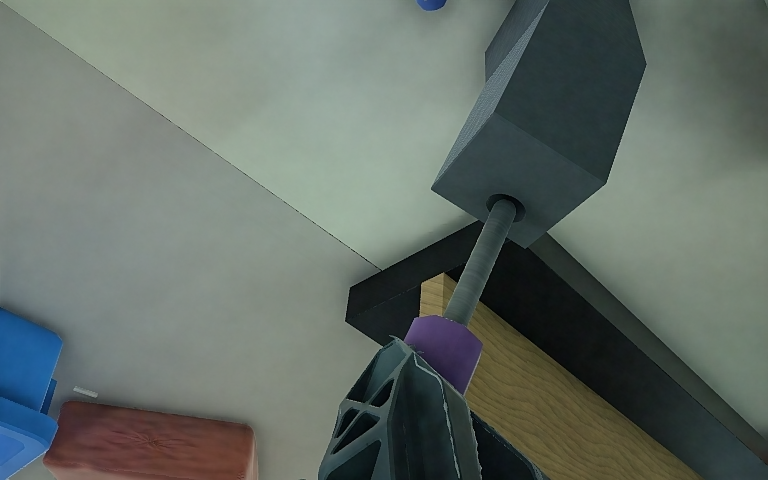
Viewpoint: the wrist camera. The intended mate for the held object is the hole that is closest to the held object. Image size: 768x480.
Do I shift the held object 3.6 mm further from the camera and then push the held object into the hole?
Yes. It's already straight, so go ahead.
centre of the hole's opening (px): (505, 208)
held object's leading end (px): (507, 202)
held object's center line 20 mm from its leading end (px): (481, 262)
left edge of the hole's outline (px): (486, 200)
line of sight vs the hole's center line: 51°
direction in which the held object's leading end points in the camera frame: [0.41, -0.74, 0.53]
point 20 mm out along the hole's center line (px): (480, 267)
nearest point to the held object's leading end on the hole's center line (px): (504, 211)
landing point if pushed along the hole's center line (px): (509, 200)
